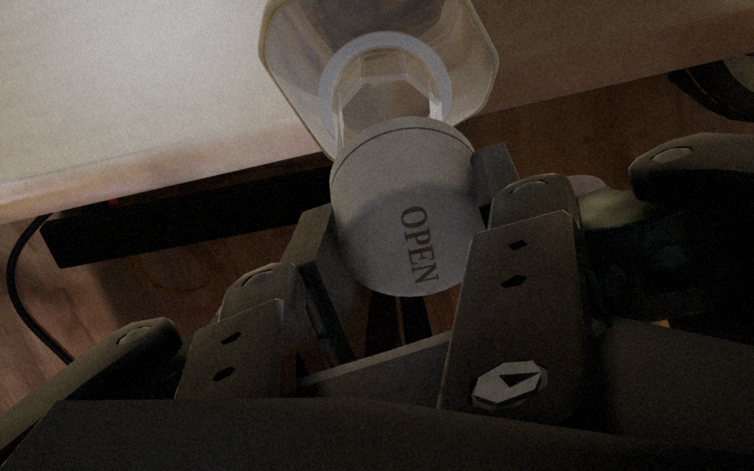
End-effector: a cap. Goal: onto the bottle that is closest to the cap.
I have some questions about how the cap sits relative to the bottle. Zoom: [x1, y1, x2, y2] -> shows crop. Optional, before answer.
[240, 20, 530, 310]
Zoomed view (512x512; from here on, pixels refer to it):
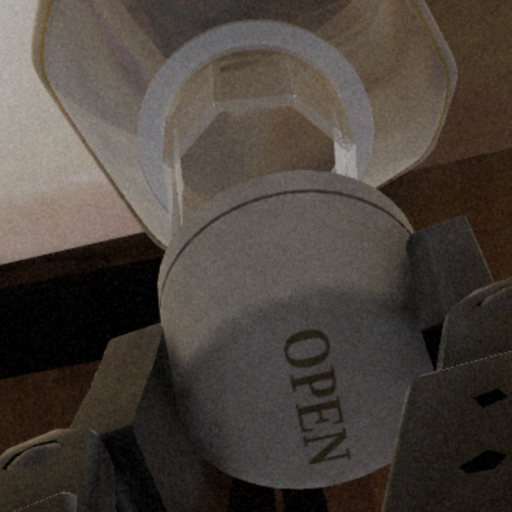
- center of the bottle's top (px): (261, 191)
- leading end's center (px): (289, 280)
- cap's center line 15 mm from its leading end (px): (308, 364)
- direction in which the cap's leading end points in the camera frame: [-0.11, -0.67, 0.74]
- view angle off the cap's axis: 39°
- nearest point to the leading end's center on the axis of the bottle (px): (267, 240)
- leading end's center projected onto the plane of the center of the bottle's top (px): (281, 228)

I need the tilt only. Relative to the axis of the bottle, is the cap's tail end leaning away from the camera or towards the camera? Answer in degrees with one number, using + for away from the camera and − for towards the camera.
14

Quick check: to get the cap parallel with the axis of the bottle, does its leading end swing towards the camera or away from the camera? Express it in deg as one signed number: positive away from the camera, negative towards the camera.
14

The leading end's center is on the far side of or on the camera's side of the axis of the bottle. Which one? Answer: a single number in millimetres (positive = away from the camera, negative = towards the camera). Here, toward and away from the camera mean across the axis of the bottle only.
5.4

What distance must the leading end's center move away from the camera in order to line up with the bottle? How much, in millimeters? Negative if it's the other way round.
-5.4

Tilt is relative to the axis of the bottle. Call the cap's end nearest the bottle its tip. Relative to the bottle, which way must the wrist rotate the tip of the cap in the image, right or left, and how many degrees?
Right, 3 degrees

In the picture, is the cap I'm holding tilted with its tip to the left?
Yes
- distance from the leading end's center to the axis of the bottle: 5.7 mm
